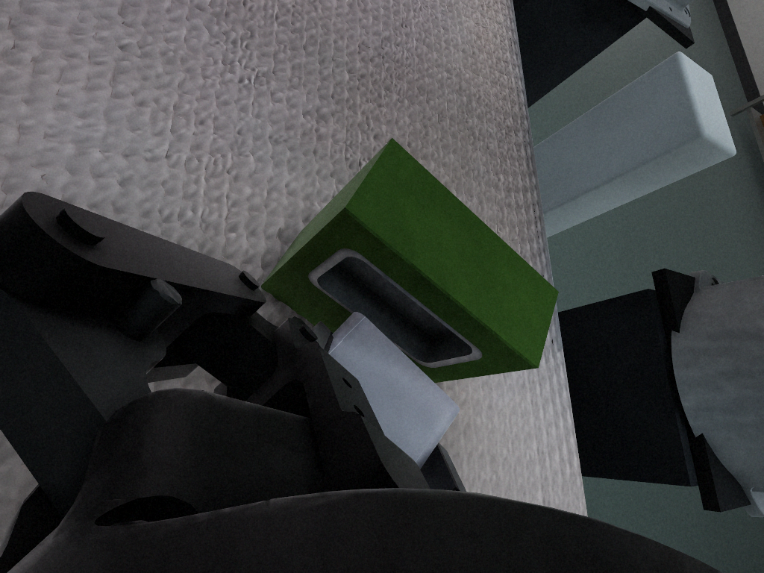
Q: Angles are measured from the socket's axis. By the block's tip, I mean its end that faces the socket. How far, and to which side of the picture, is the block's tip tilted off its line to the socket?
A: 14° to the right

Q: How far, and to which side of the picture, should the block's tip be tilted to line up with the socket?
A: 14° to the left

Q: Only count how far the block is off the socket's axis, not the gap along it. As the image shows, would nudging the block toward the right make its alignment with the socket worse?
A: Yes

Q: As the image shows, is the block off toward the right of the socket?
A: Yes

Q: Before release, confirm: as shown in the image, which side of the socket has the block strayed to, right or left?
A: Right

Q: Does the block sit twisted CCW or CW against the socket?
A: It sits twisted 12° CCW.

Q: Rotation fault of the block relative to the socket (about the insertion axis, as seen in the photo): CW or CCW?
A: CCW

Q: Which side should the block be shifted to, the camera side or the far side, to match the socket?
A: The camera side, 17 mm.

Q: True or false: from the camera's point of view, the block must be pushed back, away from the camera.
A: False

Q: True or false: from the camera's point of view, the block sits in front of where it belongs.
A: False
